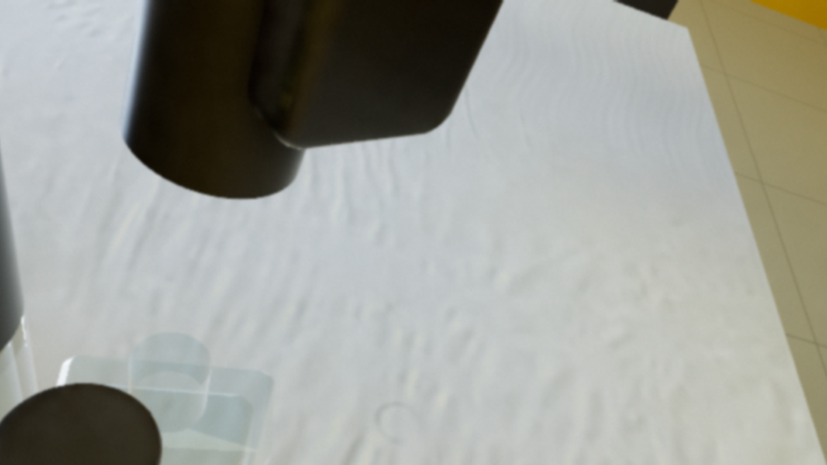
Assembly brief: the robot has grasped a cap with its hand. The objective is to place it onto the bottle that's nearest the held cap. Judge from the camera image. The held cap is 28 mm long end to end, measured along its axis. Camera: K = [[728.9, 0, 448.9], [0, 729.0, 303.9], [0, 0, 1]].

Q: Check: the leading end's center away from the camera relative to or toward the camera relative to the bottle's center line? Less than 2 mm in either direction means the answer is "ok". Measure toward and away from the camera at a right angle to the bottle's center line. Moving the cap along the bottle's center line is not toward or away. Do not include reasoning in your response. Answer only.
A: Toward

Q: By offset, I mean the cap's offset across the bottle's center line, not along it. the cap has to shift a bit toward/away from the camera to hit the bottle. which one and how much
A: away, 3.8 mm

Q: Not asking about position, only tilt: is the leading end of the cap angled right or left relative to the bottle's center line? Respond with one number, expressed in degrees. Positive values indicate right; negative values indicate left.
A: -6

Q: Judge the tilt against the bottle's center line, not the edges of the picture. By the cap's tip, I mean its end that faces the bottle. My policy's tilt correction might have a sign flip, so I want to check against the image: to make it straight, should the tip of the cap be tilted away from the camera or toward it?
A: The tip should be tilted away from the camera.

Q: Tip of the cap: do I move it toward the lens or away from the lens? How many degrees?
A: Away from the lens, 3°
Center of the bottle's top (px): (170, 363)
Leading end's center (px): (214, 140)
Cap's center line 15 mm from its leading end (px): (245, 17)
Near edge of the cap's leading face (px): (211, 196)
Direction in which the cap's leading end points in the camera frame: [-0.41, 0.66, 0.63]
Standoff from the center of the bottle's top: 49.0 mm
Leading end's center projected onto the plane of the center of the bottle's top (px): (188, 384)
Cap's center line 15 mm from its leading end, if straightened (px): (227, 17)
